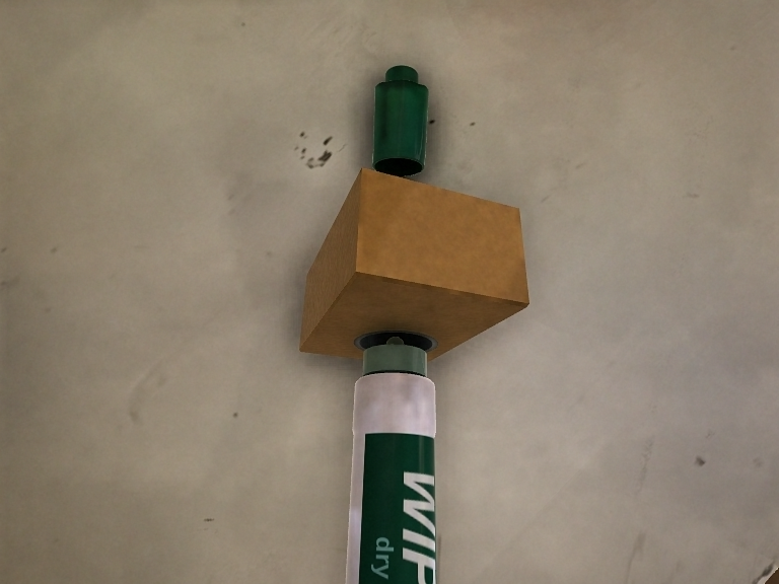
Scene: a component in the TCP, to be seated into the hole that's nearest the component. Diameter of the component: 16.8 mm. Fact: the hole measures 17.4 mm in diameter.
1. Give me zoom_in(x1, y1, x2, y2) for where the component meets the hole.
zoom_in(220, 214, 590, 584)
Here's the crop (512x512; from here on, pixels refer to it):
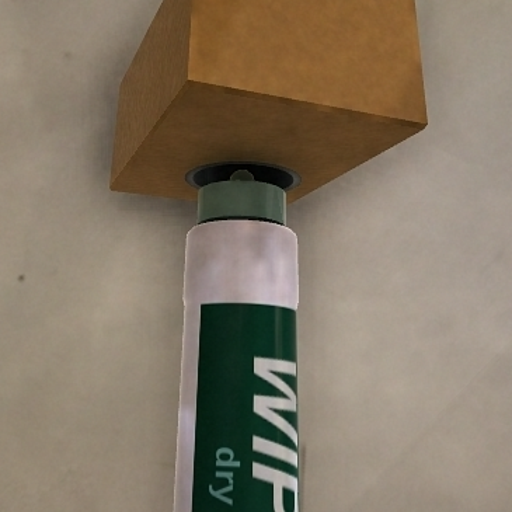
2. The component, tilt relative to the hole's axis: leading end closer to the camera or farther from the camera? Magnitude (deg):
1 degree farther
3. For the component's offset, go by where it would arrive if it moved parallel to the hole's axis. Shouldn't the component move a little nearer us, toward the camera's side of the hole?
No
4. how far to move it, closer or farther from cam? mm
farther, 9.3 mm
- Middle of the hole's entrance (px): [243, 180]
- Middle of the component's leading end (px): [242, 170]
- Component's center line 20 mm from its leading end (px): [239, 301]
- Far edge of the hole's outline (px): [242, 194]
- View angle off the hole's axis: 73 degrees
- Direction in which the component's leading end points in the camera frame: [0.02, -0.91, 0.42]
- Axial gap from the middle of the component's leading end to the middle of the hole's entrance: 1.3 mm
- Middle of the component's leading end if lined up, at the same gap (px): [242, 187]
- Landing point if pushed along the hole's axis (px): [242, 162]
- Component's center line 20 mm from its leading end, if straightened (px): [239, 301]
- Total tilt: 1 degree
